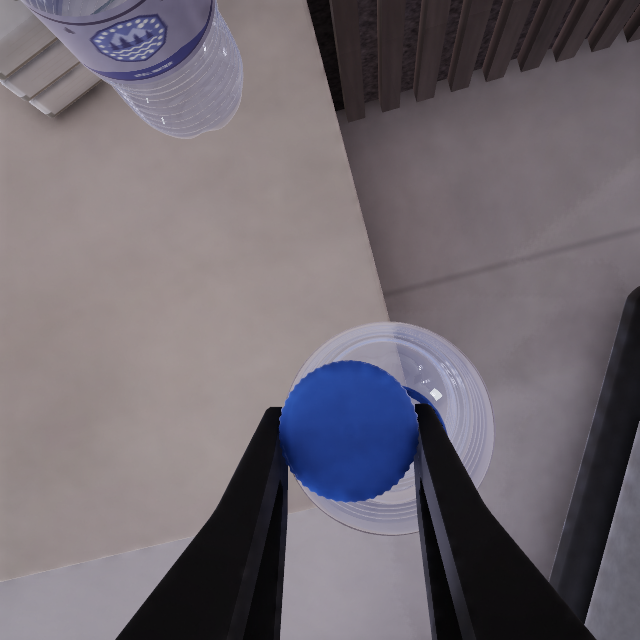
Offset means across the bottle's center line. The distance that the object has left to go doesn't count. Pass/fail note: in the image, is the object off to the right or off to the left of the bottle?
Off to the left
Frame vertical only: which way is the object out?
Toward the top
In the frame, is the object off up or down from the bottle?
up
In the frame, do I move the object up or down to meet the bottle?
down
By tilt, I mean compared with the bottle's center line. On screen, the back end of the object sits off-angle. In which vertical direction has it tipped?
Up
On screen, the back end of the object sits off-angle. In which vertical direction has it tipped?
Up
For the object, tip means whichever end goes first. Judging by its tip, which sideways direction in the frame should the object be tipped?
Right
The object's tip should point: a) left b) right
b
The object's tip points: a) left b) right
a
